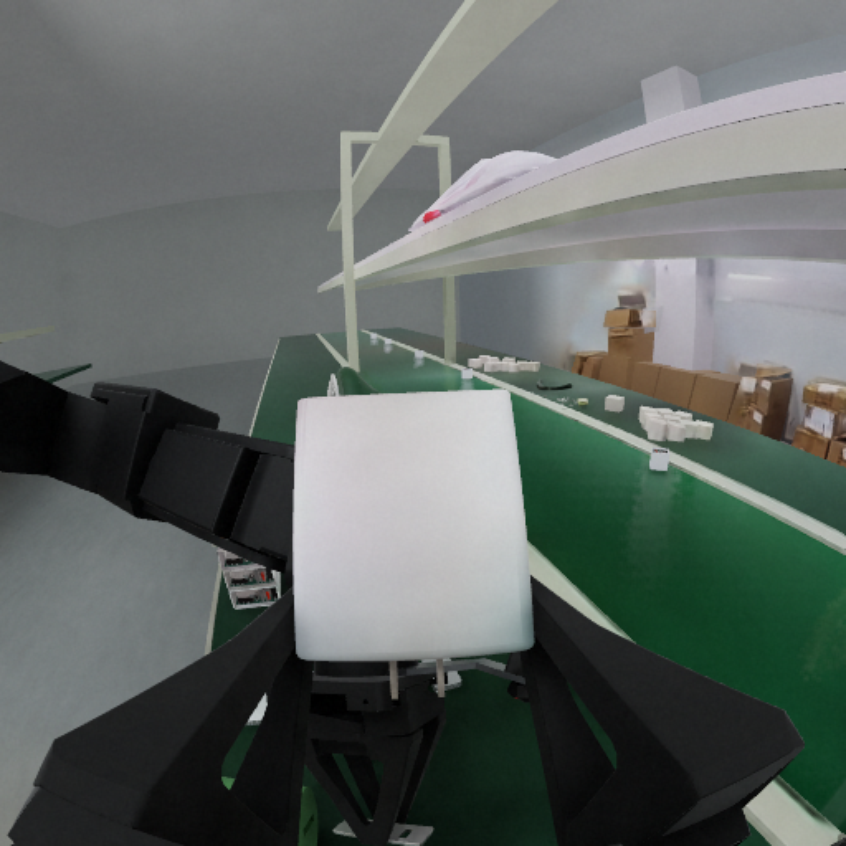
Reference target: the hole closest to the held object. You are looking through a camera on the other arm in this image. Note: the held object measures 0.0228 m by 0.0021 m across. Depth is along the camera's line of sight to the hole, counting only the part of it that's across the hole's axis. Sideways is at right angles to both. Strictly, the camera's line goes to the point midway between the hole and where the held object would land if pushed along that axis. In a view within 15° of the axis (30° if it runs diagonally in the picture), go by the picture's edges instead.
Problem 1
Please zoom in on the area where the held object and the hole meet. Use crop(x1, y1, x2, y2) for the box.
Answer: crop(260, 646, 460, 846)
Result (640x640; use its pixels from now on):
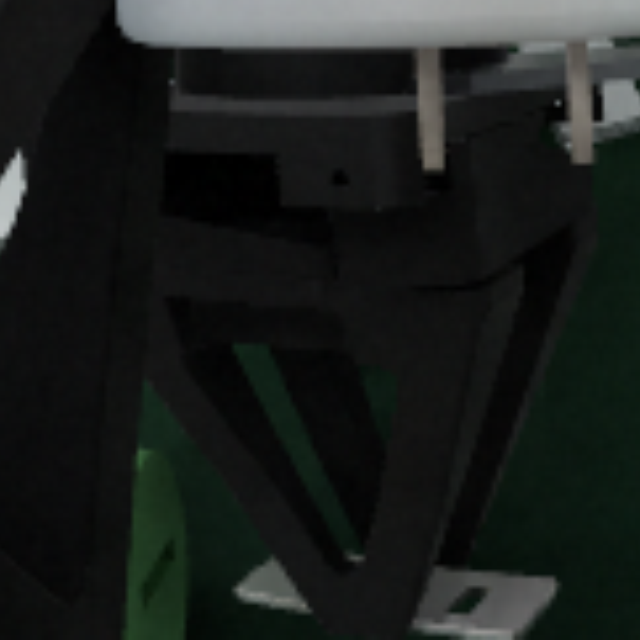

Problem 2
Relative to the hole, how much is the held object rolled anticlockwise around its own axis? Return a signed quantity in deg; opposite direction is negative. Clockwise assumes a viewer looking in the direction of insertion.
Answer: 1

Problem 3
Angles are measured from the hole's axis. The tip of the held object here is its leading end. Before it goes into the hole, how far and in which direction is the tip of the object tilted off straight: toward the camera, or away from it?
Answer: 17° away from the camera

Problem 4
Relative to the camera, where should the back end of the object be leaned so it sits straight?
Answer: Away from the camera

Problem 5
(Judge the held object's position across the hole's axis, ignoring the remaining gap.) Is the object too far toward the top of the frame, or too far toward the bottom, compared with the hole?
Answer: Too far toward the top

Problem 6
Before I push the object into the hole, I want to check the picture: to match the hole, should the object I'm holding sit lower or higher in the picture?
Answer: lower

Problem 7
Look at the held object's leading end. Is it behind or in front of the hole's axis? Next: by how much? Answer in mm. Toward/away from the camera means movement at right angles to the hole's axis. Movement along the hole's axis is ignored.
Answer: Can't tell exactly from this view: probably between 5.0 mm in front and 12.0 mm behind. I'd look again from closer, or from another side.

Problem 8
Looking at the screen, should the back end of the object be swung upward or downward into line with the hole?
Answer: upward

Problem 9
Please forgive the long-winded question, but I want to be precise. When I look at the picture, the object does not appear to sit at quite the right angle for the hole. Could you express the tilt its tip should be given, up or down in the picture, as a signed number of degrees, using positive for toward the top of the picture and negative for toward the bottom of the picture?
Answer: -10°
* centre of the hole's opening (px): (157,573)
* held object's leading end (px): (262,570)
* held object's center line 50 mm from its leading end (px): (535,609)
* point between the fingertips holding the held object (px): (394,608)
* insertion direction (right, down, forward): [-1.00, 0.05, -0.05]
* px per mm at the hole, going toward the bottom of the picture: 5.0
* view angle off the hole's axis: 77°
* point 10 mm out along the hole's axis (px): (213,576)
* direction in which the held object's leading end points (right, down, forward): [-0.95, 0.17, 0.25]

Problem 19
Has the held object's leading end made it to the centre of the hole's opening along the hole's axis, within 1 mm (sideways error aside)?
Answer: no
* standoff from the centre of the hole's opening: 17.9 mm
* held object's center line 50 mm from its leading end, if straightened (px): (547,564)
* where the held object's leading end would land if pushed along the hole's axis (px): (163,564)
